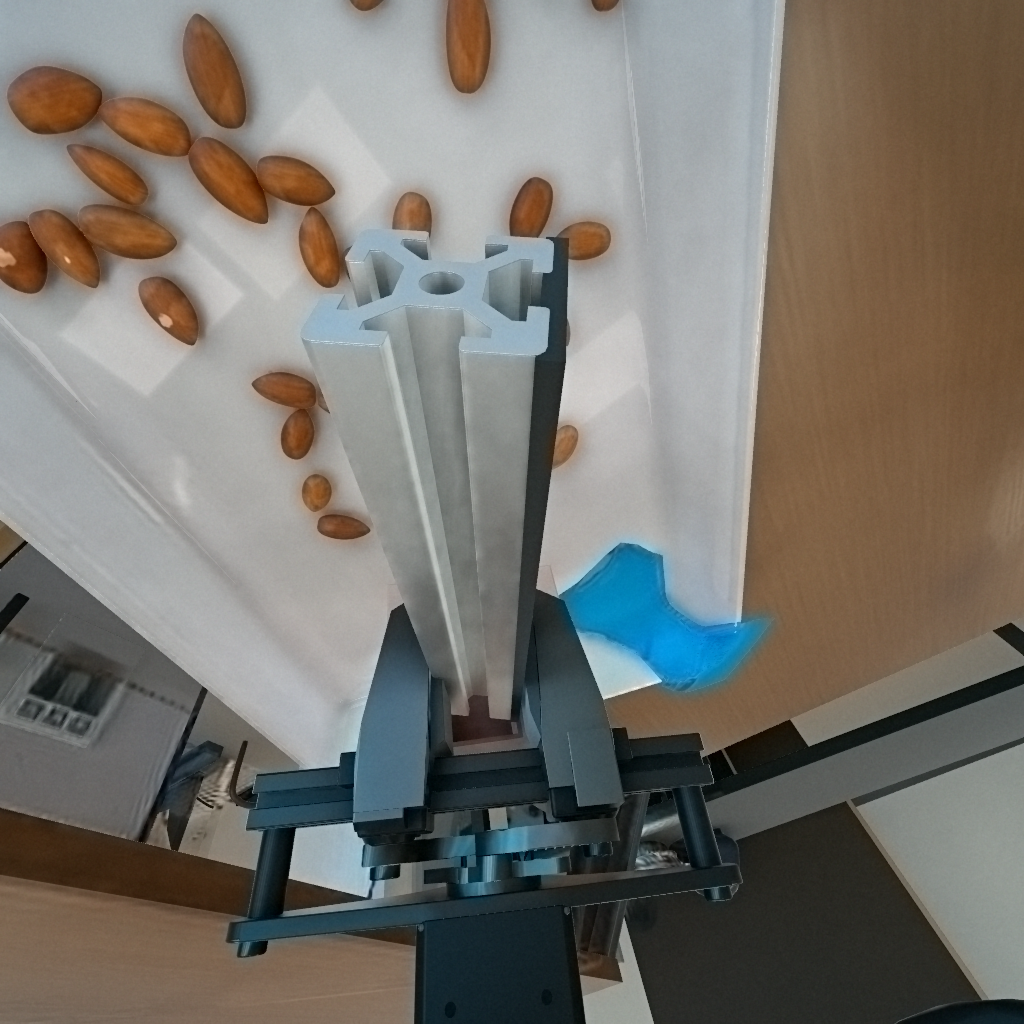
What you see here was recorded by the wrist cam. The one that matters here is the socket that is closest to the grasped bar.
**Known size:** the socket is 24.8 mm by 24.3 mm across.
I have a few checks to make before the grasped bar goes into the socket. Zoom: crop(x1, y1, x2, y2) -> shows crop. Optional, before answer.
crop(300, 460, 620, 780)
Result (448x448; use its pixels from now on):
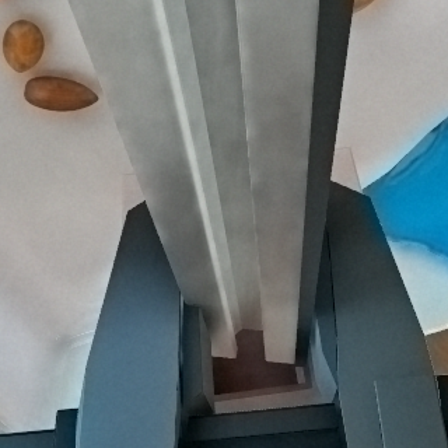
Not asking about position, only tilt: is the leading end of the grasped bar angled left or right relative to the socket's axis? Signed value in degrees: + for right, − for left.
1
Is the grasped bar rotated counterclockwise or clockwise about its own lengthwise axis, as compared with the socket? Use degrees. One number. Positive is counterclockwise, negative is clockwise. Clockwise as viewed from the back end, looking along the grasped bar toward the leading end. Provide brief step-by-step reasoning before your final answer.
Across its leading end, its midline runs from (210, 306) to (309, 315)
Matched to the socket, that would run from (210, 318) to (309, 303)
So it's rolled about 14° clockwise
Final answer: -14
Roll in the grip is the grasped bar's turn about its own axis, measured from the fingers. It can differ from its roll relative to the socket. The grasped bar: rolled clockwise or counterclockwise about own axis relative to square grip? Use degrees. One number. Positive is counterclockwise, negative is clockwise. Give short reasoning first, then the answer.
Across its leading end, its midline runs from (210, 306) to (309, 315)
Square in the fingers, that would run from (209, 315) to (309, 306)
So it's rolled about 10° clockwise
Final answer: -10
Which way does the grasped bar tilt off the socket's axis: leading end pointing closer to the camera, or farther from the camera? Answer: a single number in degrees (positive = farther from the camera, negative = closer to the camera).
4
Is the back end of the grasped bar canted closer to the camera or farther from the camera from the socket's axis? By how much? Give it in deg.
closer, 4 degrees
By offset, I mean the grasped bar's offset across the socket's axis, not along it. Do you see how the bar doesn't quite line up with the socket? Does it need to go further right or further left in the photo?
It needs to go further left.
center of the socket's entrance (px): (243, 336)
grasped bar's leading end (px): (259, 310)
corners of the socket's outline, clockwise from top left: (187, 293), (288, 278), (305, 382), (193, 401)
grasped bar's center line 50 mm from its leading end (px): (251, 214)
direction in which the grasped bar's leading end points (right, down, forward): [-0.02, 0.59, 0.81]
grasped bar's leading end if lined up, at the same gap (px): (241, 312)
